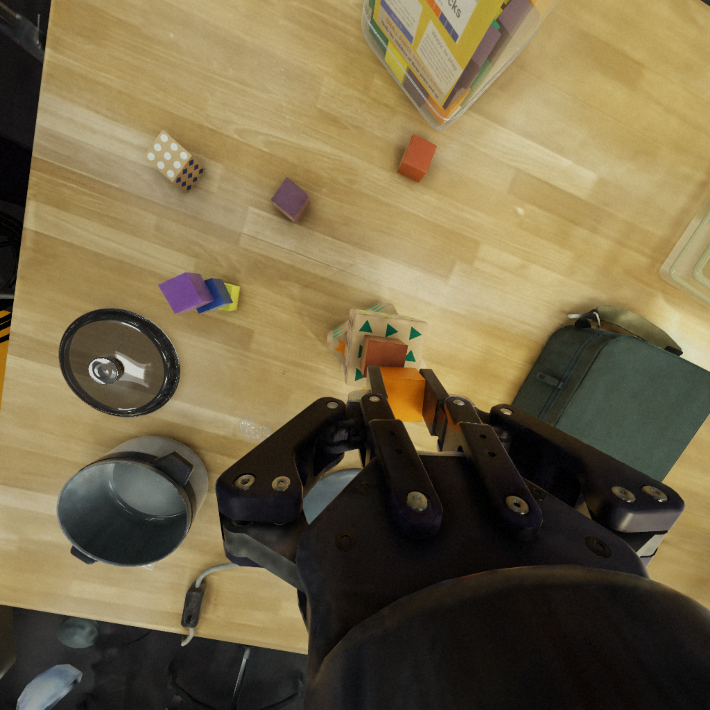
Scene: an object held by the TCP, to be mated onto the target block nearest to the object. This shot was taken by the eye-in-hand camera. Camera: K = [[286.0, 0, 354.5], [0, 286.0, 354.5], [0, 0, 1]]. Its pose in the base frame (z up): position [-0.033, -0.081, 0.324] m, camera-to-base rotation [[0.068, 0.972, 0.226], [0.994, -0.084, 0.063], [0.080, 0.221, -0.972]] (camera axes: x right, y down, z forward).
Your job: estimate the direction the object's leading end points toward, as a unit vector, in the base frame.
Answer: [0.00, 0.06, -1.00]
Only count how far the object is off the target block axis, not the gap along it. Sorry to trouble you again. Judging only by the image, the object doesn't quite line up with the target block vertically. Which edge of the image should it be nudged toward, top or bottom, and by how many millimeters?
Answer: Top, 15.3 mm
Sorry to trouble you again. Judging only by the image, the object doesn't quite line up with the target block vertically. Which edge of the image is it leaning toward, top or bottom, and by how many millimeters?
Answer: Bottom, 15.3 mm
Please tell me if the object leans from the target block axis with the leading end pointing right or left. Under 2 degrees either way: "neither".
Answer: right
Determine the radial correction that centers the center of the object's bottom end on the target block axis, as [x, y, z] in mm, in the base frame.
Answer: [-15.6, -4.6, 0.0]
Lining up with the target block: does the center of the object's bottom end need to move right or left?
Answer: left
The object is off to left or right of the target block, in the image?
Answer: Right
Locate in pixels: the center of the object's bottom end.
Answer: (394, 385)
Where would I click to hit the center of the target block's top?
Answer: (385, 361)
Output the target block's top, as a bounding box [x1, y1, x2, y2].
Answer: [362, 340, 408, 382]
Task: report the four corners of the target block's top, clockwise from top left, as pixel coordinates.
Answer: (368, 340), (408, 345), (401, 382), (362, 377)
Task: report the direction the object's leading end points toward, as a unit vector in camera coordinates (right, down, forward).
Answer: [-0.02, -0.22, 0.97]
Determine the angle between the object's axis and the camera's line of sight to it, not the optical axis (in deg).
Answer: 21 degrees
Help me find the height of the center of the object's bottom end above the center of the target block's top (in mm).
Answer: 3.4 mm
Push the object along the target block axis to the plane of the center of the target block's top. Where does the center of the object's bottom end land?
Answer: (393, 384)
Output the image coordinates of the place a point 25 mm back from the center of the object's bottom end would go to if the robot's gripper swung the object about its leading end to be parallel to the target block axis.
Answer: (404, 400)
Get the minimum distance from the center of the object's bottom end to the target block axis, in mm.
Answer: 16.3 mm
